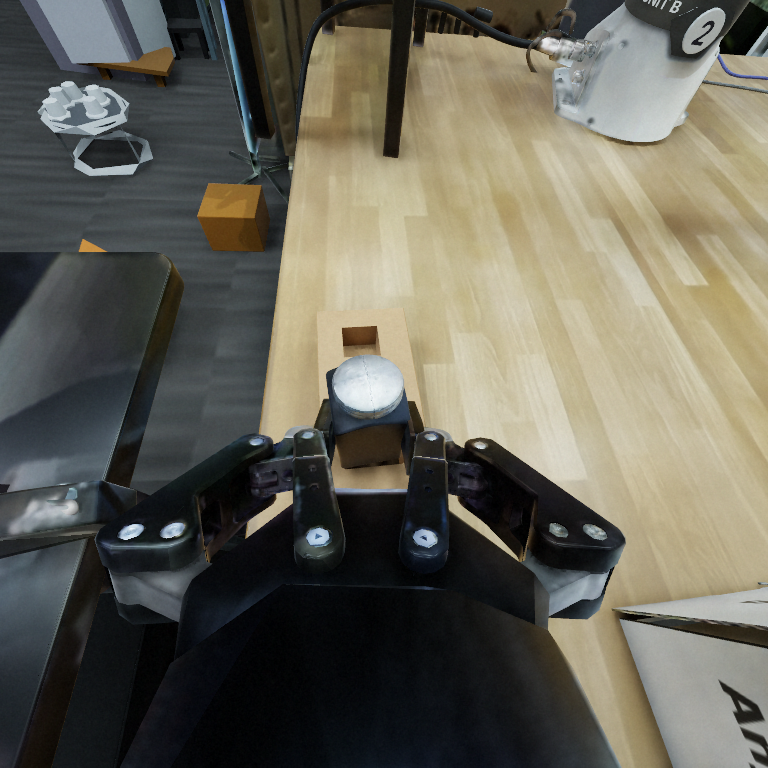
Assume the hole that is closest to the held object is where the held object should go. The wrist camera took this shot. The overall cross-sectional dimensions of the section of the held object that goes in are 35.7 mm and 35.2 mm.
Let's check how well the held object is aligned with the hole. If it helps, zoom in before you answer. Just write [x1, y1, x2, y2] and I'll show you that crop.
[250, 350, 430, 530]
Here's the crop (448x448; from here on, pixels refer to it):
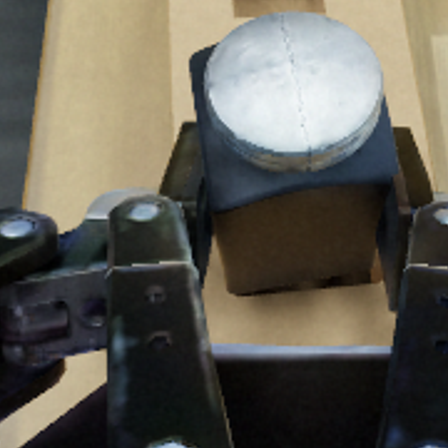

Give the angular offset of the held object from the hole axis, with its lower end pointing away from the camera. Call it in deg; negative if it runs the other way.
-1

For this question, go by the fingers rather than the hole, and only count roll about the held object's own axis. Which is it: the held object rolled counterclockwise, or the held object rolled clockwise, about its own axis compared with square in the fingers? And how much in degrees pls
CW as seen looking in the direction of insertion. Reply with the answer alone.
12° counterclockwise

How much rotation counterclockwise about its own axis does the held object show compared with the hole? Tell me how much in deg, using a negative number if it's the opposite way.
+5

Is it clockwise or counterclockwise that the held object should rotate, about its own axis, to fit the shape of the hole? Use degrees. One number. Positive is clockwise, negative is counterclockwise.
+5

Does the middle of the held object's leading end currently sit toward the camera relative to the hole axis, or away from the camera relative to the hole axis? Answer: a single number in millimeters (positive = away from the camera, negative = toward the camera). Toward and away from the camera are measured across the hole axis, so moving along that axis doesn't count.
0

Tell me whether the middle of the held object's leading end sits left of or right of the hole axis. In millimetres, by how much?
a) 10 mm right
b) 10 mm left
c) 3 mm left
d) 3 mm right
c

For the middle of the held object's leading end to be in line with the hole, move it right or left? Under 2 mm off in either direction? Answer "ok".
Right

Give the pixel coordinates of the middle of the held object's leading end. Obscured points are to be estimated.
(289, 213)

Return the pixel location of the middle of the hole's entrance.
(301, 217)

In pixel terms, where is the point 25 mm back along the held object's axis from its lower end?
(292, 171)

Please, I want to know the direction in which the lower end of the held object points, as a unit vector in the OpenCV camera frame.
[-0.07, 0.49, 0.87]

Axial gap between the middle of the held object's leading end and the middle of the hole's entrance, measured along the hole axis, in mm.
1 mm

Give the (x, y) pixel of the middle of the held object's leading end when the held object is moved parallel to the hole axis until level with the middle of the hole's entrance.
(289, 214)
